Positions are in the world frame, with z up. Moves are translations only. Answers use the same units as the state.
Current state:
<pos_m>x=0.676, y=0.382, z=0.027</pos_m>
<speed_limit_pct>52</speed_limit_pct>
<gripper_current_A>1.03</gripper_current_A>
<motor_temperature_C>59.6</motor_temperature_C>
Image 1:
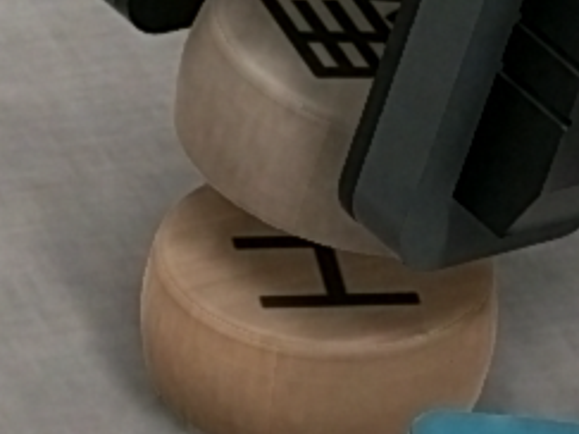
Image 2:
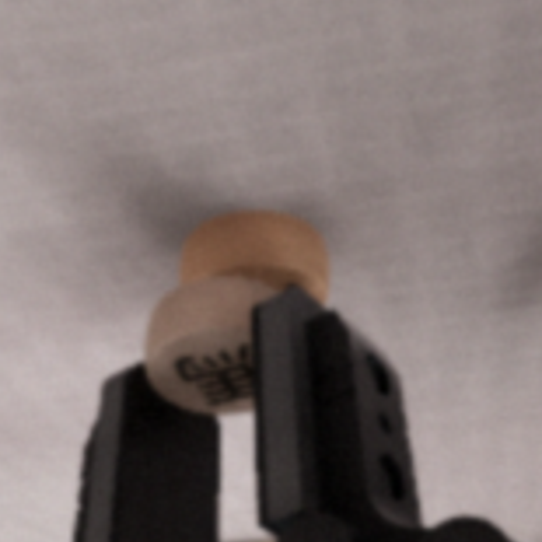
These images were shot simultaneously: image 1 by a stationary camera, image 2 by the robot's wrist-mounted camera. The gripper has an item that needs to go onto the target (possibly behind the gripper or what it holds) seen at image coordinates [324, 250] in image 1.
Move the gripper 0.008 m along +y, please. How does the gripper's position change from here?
x=0.000, y=0.008, z=0.000
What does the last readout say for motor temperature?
59.6 C
